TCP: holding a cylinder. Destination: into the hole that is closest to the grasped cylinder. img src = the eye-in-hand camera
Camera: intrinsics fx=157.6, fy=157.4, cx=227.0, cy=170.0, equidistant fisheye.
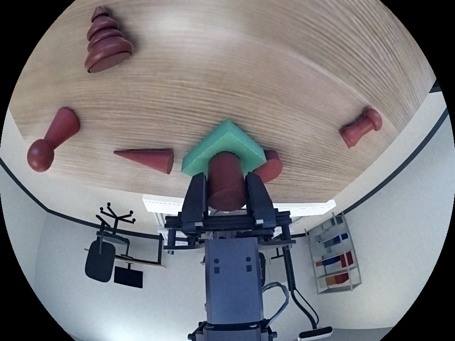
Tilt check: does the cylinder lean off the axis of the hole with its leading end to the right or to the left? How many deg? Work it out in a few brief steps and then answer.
Leading end at (225, 165)
30 mm back along its center line: (227, 192)
If it were straight, that would be at (227, 192)
The difference has a component of 0.3 px to the right
At about 1.14 px/mm, that's 0.3 / 1.14 = 0.3 mm
Its tail end leans asin(0.3 / 30) = 1° that way, so its leading end points to the left
Answer: 1 deg left
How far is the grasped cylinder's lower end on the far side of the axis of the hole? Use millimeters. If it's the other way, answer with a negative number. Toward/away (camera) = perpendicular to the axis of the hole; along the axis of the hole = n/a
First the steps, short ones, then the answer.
Leading end at (225, 165), hole at (225, 166)
Gap along the axis ≈ 2.0 mm
Pushed straight in, it lands at (225, 164)
Its miss has a component of 2.0 px nearer to the camera
Scale that way ≈ 0.64 px/mm
Offset = 2.0 / 0.64 = 3.1 mm
Answer: -3.1
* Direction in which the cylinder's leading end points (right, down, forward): [-0.08, -0.78, 0.62]
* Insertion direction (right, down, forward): [-0.07, -0.79, 0.61]
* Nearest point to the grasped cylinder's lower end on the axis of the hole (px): (225, 167)
